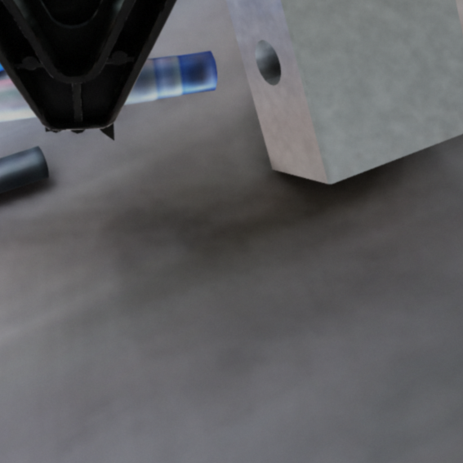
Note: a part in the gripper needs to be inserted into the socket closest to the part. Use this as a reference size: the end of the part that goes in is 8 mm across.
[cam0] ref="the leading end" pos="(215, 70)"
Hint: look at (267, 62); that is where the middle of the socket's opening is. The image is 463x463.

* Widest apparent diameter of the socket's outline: 47 px
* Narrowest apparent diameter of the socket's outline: 22 px
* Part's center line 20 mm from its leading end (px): (111, 85)
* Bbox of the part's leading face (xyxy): [211, 50, 218, 89]
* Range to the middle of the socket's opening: 13.4 cm
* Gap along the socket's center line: 11.4 mm
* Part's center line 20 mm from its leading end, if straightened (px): (118, 104)
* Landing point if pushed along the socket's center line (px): (268, 51)

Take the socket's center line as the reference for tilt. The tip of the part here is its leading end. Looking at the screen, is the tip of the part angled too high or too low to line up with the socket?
Too low

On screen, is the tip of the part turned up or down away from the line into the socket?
down

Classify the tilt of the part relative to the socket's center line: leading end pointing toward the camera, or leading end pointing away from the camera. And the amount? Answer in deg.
14° toward

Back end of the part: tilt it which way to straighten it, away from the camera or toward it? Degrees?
Toward the camera, 14°

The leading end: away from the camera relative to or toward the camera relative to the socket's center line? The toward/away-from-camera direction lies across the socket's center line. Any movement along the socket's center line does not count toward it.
Toward

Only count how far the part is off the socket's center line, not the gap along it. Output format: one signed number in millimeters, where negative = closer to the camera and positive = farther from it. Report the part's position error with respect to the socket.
-1.7
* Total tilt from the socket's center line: 18°
